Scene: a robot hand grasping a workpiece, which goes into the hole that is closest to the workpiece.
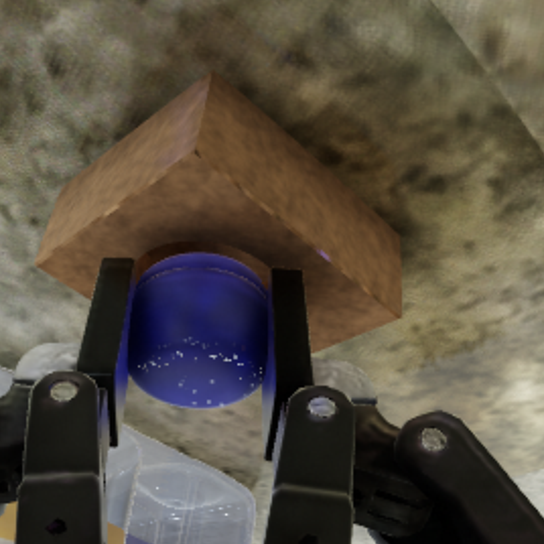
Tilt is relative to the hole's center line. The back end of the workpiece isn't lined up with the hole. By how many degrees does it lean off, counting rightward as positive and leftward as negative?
+5°
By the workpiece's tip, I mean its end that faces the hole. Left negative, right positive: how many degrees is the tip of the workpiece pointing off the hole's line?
-5°
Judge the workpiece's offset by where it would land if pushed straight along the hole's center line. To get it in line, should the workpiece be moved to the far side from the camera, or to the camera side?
To the far side from the camera, 6.7 mm.
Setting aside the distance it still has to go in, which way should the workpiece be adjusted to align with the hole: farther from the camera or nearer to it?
Farther
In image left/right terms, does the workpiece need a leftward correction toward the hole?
No
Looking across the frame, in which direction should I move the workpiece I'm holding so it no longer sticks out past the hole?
To the right.
